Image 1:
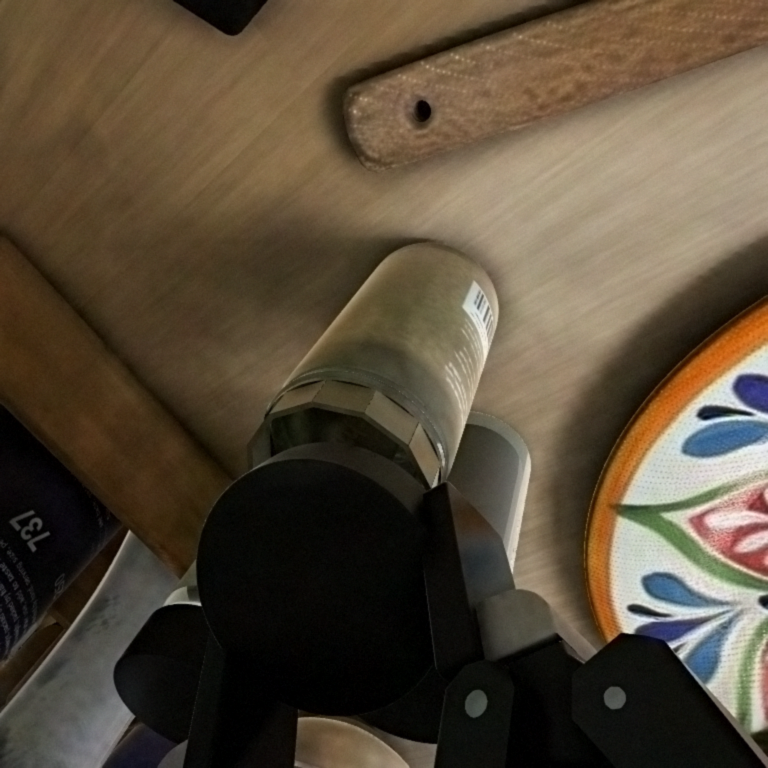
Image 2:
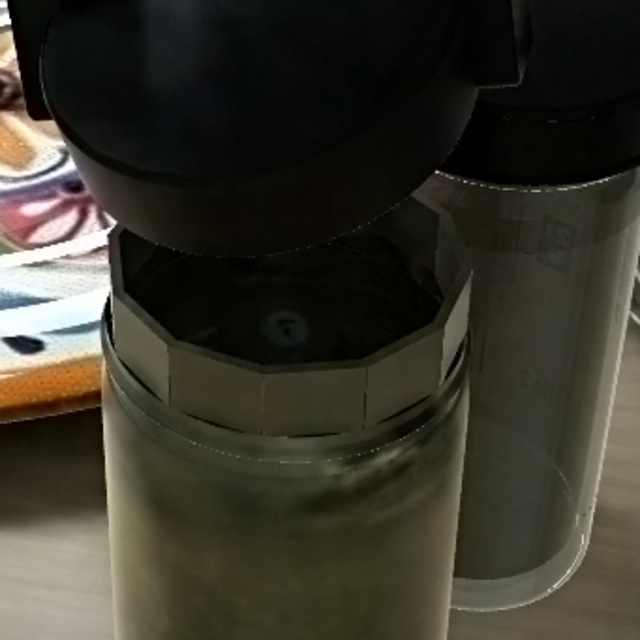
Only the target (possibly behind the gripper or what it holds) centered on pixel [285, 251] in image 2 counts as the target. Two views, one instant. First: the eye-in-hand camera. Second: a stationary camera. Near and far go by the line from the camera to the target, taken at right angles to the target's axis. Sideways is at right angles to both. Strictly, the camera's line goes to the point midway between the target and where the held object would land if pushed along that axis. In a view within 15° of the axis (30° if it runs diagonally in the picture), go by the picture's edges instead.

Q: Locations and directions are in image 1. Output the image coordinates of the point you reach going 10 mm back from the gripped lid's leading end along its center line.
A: [318, 584]
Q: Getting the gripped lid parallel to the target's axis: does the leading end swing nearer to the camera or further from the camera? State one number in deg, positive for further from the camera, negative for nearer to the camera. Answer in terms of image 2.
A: -16
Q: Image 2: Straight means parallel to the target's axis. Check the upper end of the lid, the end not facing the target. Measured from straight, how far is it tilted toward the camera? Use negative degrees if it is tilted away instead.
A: 16°
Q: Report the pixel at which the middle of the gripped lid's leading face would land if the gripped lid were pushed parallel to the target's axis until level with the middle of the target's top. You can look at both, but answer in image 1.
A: [365, 503]
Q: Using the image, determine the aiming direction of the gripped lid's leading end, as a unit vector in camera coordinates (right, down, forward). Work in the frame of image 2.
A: [0.30, 0.67, 0.68]
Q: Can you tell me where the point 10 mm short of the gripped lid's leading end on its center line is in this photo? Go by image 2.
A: [249, 30]
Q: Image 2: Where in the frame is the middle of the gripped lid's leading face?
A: [270, 86]
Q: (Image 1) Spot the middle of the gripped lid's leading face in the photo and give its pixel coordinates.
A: [337, 563]
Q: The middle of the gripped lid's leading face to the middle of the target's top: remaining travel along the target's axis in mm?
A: 19 mm
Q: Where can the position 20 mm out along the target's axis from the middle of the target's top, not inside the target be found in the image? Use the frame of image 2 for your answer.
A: [288, 114]
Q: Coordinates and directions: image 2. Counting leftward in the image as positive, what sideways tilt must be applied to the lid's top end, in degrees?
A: -14°
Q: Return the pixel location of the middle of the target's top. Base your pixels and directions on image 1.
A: [335, 486]
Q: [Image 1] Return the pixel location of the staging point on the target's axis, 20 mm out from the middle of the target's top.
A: [302, 547]
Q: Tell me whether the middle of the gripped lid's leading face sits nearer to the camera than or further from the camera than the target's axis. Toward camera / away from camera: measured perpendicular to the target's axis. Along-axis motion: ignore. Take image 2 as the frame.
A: further
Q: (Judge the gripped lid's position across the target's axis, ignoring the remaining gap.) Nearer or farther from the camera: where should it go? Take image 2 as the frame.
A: nearer
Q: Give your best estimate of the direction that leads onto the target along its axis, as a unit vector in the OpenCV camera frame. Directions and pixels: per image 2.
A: [0.03, 0.86, 0.51]
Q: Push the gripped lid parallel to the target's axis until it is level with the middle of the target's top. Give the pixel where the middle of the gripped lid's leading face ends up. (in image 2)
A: [268, 214]
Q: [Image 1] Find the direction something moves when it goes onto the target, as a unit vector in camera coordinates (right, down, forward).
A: [0.28, -0.49, 0.82]
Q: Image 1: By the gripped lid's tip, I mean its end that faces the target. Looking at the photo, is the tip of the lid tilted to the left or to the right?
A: To the right.
